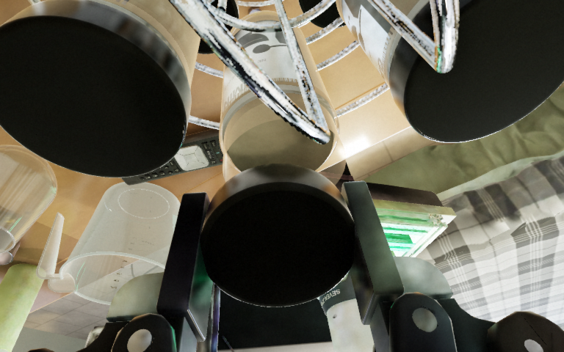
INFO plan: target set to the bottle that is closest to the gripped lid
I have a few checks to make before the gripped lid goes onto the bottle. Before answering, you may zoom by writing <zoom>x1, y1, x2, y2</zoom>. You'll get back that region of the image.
<zoom>170, 60, 440, 330</zoom>
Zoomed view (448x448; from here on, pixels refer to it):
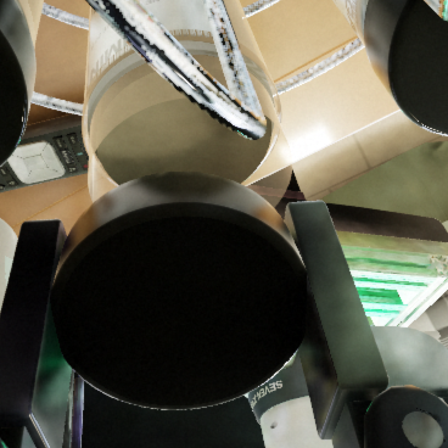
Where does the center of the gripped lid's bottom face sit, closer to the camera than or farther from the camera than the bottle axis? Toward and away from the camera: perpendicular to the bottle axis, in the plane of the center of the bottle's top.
farther
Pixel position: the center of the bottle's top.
[185, 143]
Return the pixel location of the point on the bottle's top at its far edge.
[192, 203]
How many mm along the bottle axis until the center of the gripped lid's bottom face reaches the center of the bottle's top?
25.1 mm
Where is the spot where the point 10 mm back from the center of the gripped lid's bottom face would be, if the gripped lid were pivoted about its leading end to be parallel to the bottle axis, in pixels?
[184, 323]
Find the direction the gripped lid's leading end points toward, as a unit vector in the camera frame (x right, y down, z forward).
[-0.06, -0.46, 0.89]
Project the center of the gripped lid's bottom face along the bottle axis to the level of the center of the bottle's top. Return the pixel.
[168, 185]
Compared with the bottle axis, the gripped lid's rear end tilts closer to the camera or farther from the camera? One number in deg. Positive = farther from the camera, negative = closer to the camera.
-18
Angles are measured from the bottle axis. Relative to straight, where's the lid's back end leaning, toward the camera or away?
It's leaning toward the camera.
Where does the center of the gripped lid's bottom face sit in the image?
[179, 277]
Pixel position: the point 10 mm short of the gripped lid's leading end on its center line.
[182, 312]
